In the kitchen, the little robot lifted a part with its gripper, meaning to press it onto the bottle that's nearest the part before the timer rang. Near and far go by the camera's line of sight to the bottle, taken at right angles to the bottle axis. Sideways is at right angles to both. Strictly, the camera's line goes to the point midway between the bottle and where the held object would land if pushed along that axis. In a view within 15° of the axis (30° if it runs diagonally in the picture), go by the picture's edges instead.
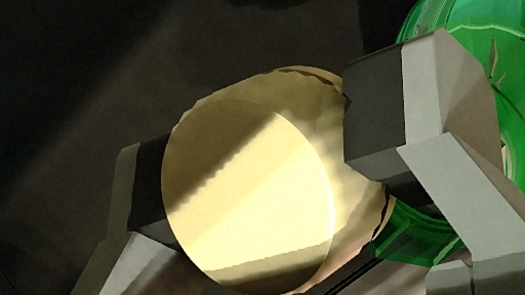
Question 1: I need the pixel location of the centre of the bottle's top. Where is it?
[403, 193]
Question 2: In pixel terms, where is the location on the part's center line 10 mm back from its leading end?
[273, 181]
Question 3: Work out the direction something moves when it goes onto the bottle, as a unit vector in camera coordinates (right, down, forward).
[0.49, -0.24, 0.84]
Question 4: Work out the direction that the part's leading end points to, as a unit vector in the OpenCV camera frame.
[0.51, -0.20, 0.84]
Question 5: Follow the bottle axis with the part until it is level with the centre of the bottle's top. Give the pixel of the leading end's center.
[334, 145]
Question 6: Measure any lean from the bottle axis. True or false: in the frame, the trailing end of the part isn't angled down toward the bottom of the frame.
True
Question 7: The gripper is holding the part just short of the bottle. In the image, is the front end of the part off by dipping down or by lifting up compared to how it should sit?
down
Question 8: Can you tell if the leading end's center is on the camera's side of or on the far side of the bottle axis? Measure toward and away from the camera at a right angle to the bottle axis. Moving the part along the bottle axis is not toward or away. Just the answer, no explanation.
Far side
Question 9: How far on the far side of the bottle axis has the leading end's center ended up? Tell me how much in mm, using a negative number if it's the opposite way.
5
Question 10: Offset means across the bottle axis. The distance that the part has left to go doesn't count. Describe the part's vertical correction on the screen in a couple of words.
Move it down
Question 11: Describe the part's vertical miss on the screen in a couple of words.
Too far up
